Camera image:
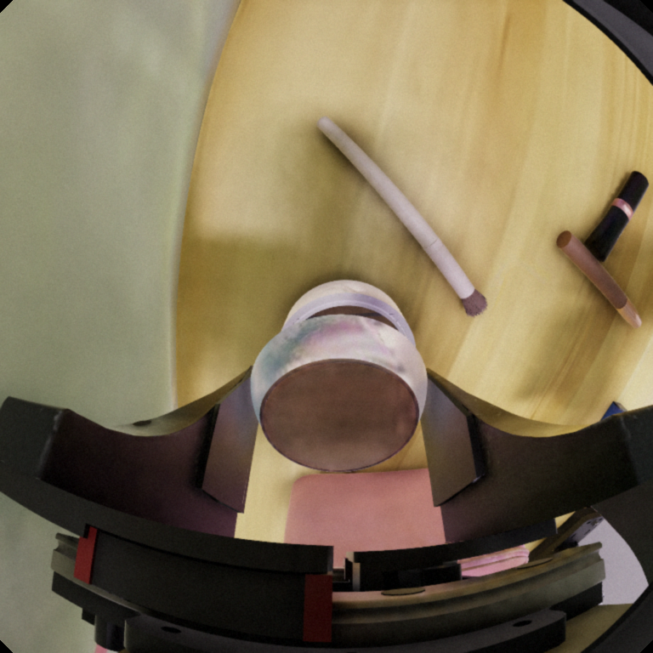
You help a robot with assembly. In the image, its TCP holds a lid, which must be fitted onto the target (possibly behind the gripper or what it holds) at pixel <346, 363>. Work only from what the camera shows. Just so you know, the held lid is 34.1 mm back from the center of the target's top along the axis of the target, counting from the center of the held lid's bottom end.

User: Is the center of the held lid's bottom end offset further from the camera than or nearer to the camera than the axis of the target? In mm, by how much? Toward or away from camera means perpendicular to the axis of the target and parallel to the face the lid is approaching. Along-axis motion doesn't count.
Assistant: 5.0 mm nearer

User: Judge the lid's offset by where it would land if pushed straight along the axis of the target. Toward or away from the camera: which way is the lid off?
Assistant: Toward the camera

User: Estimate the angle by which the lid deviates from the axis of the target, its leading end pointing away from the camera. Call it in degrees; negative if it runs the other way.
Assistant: -3
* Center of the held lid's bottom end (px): x=338, y=395
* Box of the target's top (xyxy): [281, 301, 410, 413]
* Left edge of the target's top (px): x=281, y=365
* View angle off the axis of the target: 31°
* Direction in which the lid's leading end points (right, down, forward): [0.02, -0.47, 0.88]
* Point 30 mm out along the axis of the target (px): x=348, y=398
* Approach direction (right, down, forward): [0.03, -0.41, 0.91]
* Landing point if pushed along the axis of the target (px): x=338, y=355
